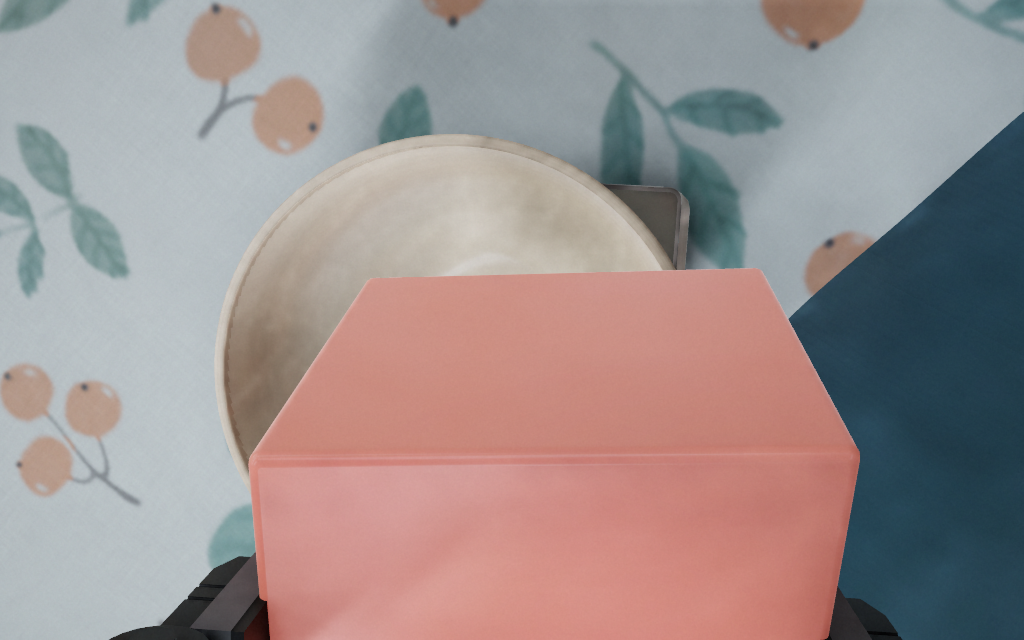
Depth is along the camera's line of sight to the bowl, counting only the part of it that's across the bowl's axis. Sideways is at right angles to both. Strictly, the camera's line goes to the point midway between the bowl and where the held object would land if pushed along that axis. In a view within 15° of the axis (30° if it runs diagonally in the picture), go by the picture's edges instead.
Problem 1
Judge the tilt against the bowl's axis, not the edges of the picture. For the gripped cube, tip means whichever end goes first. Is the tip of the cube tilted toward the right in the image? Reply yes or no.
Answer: no

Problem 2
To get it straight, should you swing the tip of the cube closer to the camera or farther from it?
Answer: farther

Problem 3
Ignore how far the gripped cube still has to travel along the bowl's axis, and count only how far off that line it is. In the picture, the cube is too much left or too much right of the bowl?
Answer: Too much right

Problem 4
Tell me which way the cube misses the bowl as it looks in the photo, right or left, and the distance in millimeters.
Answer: Right, 24.7 millimeters

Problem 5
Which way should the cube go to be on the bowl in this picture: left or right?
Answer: left
